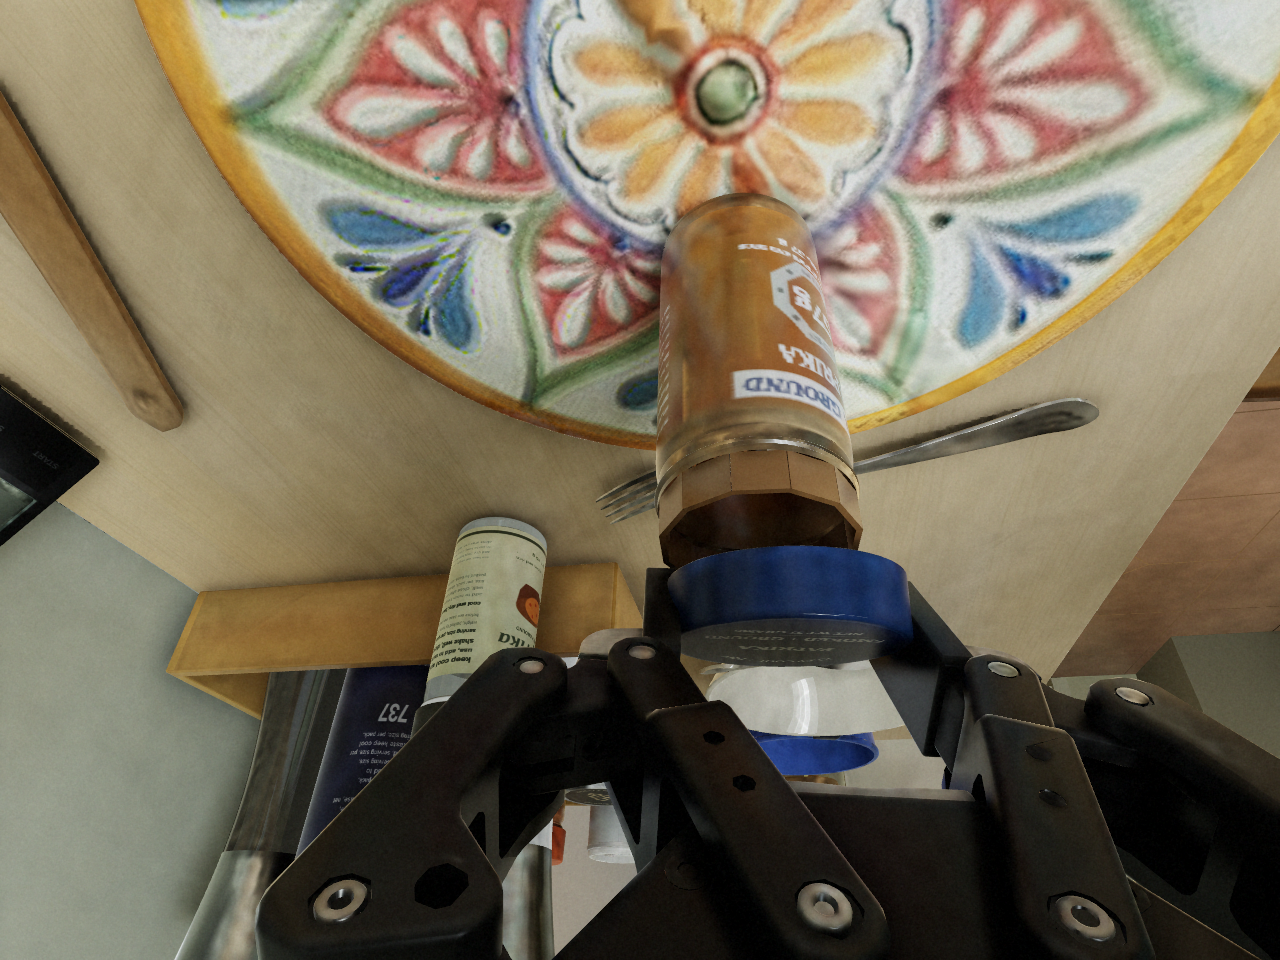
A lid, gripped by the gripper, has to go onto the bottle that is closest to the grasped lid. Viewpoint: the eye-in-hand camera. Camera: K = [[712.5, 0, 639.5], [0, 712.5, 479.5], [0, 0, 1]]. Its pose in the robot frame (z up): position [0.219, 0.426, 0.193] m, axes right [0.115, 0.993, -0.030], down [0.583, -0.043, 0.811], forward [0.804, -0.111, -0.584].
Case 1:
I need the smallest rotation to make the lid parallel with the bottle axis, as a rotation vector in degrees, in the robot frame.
[-1, -11, 0]
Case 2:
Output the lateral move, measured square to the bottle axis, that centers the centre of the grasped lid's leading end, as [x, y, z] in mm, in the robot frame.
[-3.4, -5.0, 0.0]
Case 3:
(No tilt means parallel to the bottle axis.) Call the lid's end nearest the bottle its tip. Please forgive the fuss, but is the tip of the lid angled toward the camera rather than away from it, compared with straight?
Yes
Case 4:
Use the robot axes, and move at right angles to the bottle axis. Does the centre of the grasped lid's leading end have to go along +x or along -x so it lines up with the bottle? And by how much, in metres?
-x, 0.0034 m
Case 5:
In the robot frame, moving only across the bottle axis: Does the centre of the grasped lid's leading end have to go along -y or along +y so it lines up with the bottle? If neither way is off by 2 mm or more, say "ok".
-y
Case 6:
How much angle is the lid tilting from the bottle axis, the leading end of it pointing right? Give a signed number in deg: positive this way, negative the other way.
2
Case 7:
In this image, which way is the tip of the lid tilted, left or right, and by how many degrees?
Right, 2 degrees
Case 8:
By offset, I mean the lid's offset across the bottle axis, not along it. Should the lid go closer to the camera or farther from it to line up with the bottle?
Closer
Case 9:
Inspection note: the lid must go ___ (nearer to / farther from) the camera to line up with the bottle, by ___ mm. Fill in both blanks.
Nearer to, 3.8 mm
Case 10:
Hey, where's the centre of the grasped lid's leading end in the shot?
[783, 583]
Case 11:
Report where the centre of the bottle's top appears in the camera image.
[758, 548]
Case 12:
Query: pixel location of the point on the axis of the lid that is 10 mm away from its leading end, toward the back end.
[786, 629]
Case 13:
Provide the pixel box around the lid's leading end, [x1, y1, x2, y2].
[667, 545, 906, 612]
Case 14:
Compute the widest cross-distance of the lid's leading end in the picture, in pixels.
239 px
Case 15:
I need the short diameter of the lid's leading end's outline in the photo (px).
67 px
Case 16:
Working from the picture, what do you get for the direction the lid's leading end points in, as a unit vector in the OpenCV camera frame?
[0.03, -0.91, 0.42]
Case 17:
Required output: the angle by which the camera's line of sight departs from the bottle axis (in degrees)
60°
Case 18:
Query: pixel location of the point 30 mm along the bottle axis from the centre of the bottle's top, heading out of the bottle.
[769, 680]
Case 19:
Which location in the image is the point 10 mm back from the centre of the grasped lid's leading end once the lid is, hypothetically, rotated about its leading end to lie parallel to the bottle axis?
[787, 626]
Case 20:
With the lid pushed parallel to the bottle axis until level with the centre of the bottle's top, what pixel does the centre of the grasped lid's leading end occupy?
[780, 555]
